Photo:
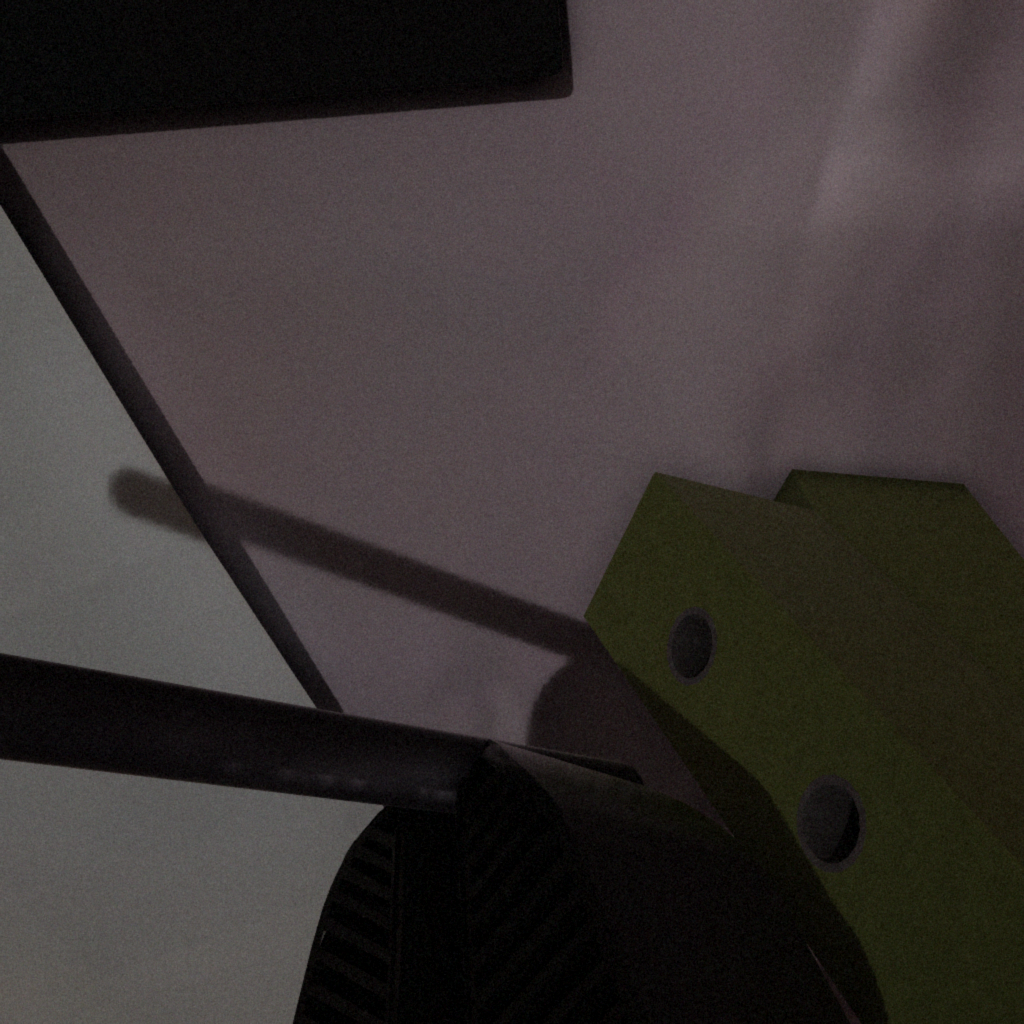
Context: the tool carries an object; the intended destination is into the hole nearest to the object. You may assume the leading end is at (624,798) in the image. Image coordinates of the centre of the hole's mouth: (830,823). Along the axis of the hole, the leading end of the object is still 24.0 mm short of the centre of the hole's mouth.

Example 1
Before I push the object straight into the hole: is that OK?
Not yet. Tilt the object's rear end 3 degrees down in the image and 11 degrees away from the camera, pivoting on its leading end. Shift the object 0.001 m down in the image and 0.008 m towards the camera. Then guide it straight in.
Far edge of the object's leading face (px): (599,796)
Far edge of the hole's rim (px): (802,820)
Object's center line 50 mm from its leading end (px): (238,741)
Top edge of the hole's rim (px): (830,782)
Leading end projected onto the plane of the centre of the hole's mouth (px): (780,810)
